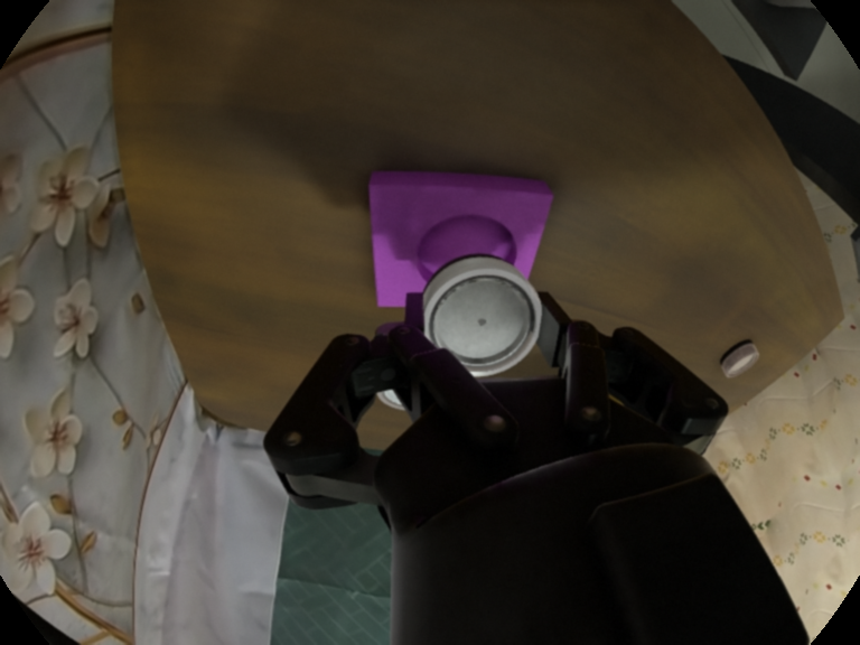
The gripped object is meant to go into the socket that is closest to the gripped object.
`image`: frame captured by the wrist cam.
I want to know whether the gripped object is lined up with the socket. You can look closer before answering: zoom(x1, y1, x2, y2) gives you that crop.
zoom(310, 170, 550, 410)
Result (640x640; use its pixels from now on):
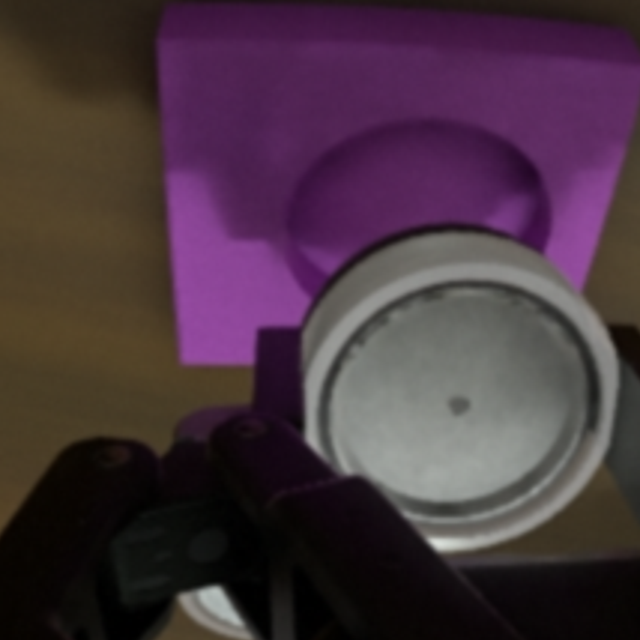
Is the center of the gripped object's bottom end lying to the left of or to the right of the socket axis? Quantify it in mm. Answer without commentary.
0.6 mm right
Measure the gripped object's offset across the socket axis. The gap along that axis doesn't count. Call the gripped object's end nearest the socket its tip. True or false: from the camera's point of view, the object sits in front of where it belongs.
False
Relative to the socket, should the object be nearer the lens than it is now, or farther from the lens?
Nearer
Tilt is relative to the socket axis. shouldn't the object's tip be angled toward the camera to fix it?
yes
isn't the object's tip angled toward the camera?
no
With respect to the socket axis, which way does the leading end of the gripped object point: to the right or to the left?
Left
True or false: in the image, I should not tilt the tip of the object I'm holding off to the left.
True
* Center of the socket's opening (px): [417, 234]
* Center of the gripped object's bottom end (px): [442, 362]
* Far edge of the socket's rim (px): [434, 328]
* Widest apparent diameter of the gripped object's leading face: 293 px
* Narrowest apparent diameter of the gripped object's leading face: 261 px
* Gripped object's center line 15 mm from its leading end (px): [455, 397]
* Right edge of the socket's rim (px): [552, 213]
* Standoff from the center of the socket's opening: 36.9 mm
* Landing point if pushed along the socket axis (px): [422, 242]
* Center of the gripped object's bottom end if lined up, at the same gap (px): [437, 354]
